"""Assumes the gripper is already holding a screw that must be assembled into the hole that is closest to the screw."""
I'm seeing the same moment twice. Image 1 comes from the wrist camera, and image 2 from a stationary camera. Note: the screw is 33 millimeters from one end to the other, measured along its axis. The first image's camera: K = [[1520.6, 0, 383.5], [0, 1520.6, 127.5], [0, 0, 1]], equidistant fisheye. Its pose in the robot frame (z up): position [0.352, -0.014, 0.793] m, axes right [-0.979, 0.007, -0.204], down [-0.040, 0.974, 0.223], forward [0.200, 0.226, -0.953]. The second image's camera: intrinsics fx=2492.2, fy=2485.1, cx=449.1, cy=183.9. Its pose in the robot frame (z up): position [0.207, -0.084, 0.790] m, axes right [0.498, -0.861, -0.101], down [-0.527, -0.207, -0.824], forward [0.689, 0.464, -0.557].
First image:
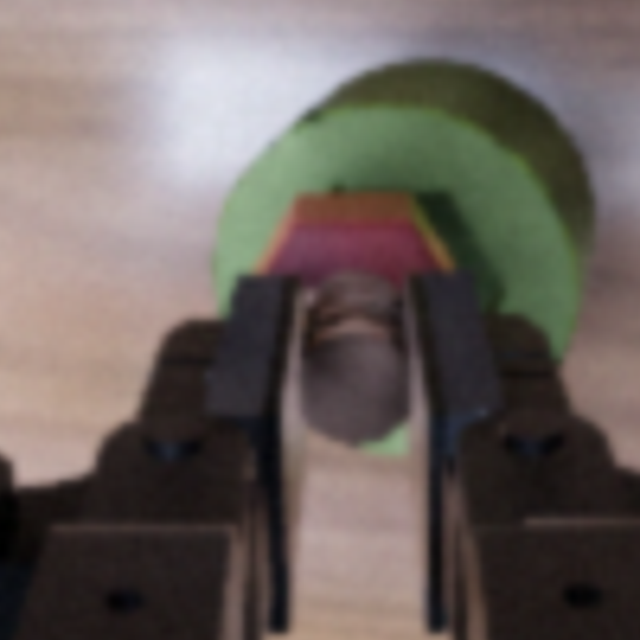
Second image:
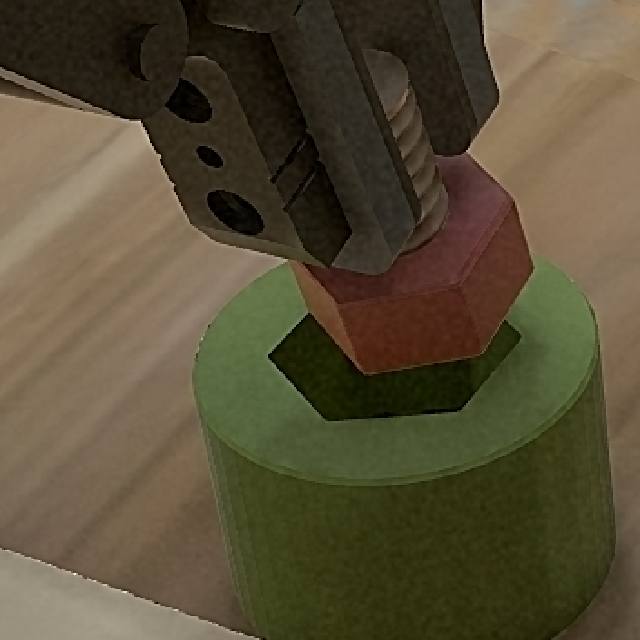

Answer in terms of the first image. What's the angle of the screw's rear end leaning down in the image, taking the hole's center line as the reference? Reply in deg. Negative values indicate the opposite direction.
1
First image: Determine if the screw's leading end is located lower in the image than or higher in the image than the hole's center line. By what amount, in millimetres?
2.5 mm higher
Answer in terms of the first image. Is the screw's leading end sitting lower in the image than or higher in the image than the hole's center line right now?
Higher
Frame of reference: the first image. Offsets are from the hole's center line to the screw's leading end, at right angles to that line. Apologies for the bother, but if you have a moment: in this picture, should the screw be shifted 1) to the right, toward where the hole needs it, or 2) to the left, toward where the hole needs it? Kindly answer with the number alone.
1
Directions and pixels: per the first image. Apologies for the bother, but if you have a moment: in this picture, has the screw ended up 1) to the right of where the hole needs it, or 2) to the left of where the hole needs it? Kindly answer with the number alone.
2
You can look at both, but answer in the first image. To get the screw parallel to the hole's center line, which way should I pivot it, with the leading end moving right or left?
Right
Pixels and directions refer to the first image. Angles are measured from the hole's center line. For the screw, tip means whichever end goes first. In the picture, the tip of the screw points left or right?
left
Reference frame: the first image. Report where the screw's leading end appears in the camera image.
(354,282)
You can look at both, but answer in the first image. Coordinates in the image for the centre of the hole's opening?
(390,287)
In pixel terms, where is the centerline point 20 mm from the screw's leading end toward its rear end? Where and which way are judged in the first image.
(354,346)
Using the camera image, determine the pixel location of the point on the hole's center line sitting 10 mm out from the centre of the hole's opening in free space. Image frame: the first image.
(373,315)
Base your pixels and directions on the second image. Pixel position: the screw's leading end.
(421,291)
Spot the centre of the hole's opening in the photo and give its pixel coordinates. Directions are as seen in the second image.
(394,346)
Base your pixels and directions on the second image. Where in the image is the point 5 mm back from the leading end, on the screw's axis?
(411,262)
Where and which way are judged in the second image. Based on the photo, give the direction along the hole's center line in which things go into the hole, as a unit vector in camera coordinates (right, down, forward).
[0.10, 0.82, 0.56]
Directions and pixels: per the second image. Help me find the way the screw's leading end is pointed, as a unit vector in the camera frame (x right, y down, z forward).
[0.22, 0.69, 0.69]
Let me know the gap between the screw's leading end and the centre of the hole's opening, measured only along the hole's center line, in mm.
6.2
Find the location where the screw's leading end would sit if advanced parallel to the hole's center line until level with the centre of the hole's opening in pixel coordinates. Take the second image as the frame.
(427,336)
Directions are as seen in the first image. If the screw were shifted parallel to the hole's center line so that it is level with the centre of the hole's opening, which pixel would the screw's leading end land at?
(365,266)
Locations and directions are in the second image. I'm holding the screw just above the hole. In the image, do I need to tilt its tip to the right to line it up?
No
